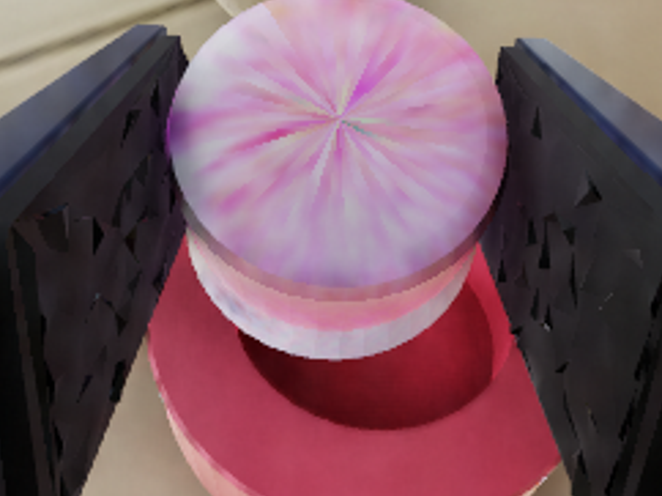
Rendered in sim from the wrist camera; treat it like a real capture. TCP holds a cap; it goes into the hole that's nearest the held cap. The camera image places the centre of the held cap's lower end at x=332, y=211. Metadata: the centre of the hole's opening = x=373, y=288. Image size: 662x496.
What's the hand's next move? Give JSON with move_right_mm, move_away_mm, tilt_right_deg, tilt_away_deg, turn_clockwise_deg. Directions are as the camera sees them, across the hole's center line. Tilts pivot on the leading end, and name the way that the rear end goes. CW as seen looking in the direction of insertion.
{"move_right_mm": 6.9, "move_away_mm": -1.9, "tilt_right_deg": -1, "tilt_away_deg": 14, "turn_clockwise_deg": 0}
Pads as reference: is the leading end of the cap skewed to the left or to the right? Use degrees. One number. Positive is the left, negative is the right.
0
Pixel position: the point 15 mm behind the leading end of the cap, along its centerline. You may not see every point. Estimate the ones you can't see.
x=336, y=162
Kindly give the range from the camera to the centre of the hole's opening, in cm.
10.8 cm
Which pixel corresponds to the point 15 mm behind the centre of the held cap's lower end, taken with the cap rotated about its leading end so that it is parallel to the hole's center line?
x=337, y=135
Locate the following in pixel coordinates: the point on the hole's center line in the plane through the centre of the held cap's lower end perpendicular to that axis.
x=383, y=229
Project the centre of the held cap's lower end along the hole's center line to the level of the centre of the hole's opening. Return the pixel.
x=327, y=272
